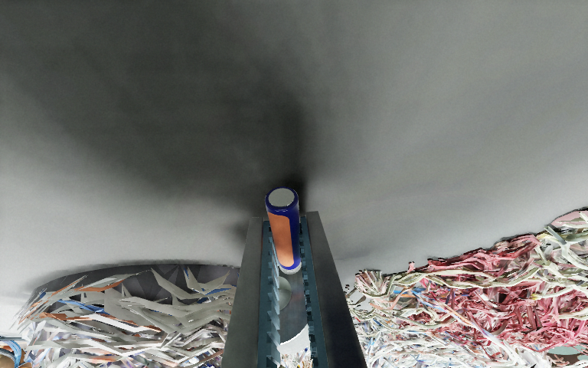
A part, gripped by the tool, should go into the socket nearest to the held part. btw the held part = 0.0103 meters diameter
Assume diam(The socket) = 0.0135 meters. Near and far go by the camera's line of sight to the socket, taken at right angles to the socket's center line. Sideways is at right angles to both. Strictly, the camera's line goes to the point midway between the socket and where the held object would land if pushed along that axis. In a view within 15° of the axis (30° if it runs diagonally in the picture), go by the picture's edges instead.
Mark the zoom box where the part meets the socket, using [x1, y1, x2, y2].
[210, 200, 360, 350]
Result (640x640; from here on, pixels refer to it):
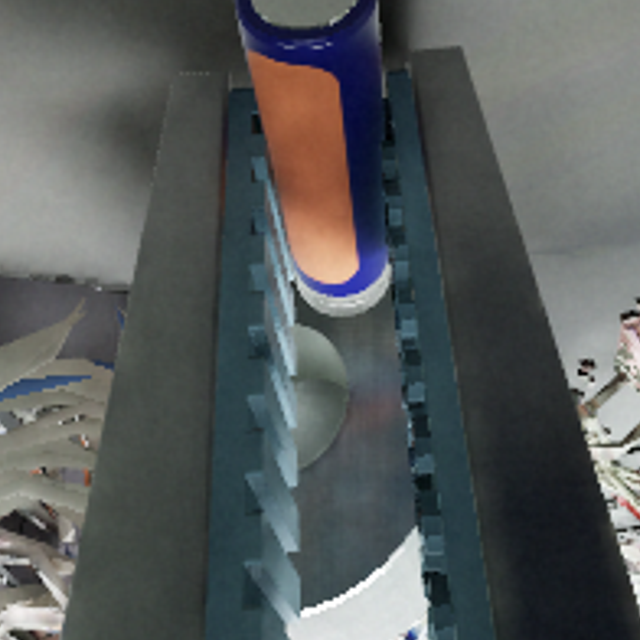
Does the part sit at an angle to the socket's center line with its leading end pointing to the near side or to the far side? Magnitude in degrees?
1 degree to the near side
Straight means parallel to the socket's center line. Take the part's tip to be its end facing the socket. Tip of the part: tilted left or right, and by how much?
Left by 5°
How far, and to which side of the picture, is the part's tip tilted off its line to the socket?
5° to the left
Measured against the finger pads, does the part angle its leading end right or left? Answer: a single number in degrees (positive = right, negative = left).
0
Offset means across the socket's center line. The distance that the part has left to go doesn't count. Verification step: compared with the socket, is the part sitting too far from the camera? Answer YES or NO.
YES
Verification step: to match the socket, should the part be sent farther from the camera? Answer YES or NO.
NO
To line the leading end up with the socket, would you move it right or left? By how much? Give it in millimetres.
11 mm left
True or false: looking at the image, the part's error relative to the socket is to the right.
True
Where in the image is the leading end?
(344, 274)
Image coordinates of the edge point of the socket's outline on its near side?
(309, 464)
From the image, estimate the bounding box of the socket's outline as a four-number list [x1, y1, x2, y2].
[214, 323, 348, 474]
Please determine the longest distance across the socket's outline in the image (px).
153
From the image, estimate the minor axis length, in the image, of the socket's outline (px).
131
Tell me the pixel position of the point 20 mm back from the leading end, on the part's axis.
(330, 173)
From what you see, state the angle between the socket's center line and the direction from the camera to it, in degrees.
20
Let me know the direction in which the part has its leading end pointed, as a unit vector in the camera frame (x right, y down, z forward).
[0.05, 0.74, 0.67]
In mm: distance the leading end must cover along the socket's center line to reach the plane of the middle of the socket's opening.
1 mm
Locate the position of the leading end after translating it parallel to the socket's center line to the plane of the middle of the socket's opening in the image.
(345, 277)
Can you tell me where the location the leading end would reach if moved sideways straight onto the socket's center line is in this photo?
(278, 391)
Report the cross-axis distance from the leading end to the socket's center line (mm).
13
